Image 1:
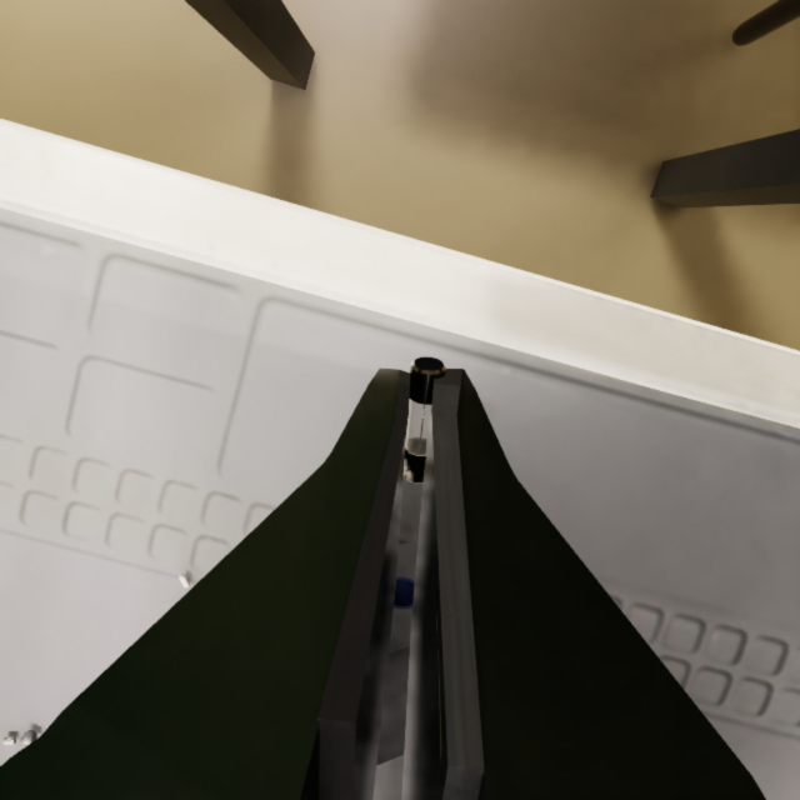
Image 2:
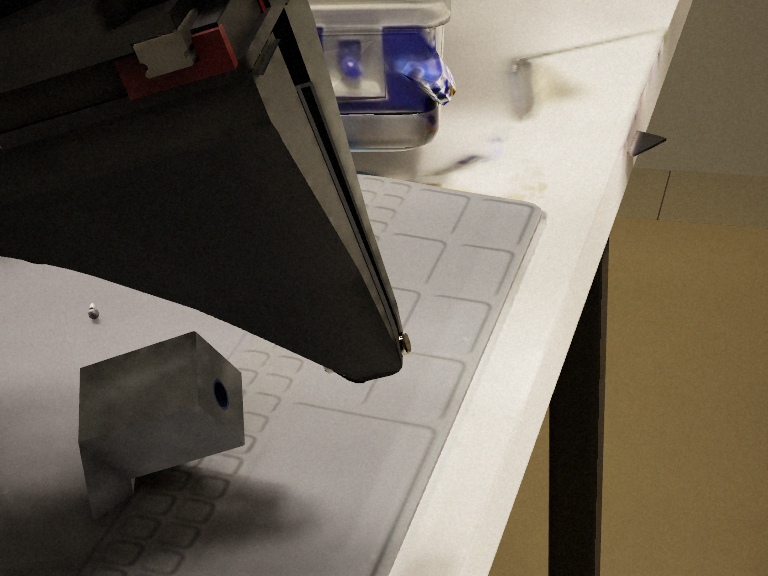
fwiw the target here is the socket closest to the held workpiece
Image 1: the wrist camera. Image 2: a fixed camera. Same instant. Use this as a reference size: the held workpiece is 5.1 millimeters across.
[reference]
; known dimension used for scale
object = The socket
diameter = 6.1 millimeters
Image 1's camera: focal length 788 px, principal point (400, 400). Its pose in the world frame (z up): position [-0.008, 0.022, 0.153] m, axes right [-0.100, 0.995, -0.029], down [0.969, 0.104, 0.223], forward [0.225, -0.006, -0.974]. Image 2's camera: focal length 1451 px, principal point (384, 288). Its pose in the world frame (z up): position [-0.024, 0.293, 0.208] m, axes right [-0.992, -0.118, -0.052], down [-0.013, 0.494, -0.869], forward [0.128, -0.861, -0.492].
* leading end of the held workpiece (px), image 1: (416, 475)
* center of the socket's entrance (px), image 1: (401, 592)
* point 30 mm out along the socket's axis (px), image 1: (417, 455)
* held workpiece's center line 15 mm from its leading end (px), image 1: (425, 391)
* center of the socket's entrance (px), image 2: (220, 394)
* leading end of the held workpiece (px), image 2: (325, 363)
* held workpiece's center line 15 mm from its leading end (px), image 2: (388, 347)
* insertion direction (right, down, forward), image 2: [-0.91, 0.29, 0.28]
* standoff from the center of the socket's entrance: 26 mm
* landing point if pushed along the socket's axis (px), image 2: (220, 395)
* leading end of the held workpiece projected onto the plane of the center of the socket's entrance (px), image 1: (403, 593)
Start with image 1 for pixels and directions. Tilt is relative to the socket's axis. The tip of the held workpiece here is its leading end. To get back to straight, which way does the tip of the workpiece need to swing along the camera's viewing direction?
Away from the camera
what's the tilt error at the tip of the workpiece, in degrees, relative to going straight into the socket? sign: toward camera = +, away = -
+4°
